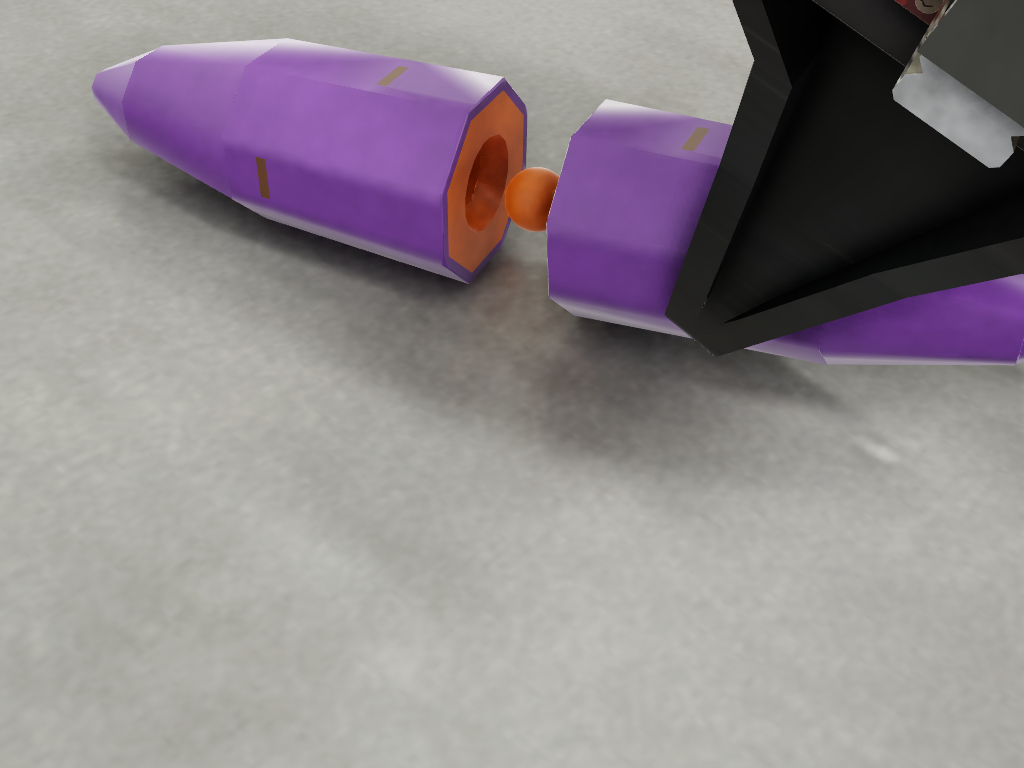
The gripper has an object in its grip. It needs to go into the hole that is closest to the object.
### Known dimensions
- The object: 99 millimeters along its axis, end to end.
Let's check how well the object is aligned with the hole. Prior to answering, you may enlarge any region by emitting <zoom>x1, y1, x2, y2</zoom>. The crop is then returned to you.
<zoom>440, 20, 740, 320</zoom>
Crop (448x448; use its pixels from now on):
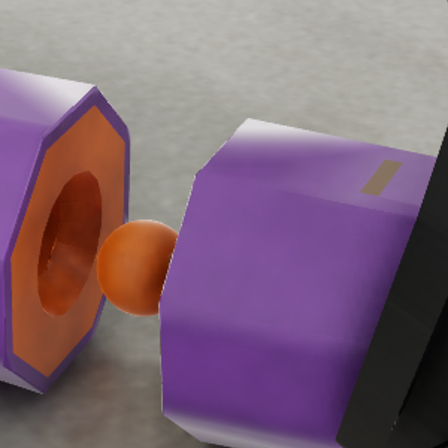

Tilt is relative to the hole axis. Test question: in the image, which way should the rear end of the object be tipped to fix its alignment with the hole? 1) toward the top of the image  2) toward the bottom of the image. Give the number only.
2

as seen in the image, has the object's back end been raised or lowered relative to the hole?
it's been raised.

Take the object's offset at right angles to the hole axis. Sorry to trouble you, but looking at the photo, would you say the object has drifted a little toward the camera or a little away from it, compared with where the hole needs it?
toward

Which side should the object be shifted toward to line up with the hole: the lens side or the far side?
the far side

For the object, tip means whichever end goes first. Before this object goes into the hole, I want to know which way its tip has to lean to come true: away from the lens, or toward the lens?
Toward the lens

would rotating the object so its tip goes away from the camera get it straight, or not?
no

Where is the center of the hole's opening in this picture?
(69, 243)

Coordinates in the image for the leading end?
(101, 259)

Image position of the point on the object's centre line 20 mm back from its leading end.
(262, 292)

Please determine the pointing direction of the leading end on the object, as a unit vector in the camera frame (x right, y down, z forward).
[-0.90, -0.24, 0.36]

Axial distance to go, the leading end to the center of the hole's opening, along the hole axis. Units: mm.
5 mm
